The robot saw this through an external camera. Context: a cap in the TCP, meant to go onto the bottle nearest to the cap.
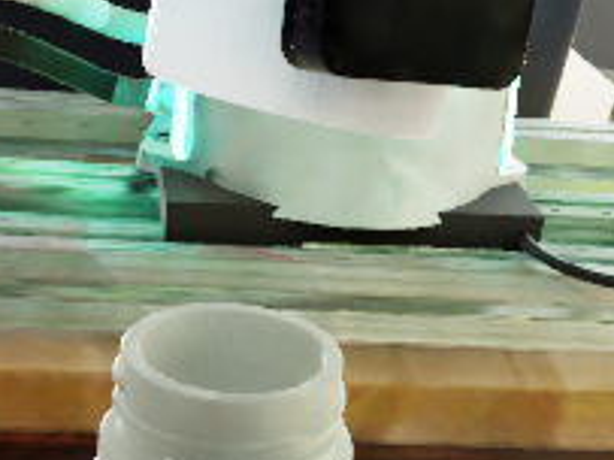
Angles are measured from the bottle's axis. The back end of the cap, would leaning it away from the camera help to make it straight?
No
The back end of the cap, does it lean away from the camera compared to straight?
Yes
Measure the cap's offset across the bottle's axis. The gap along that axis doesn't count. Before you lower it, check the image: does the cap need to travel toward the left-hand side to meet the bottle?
Yes
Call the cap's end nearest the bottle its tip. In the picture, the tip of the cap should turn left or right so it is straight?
right
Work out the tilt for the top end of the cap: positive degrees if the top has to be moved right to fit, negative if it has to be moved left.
-7°
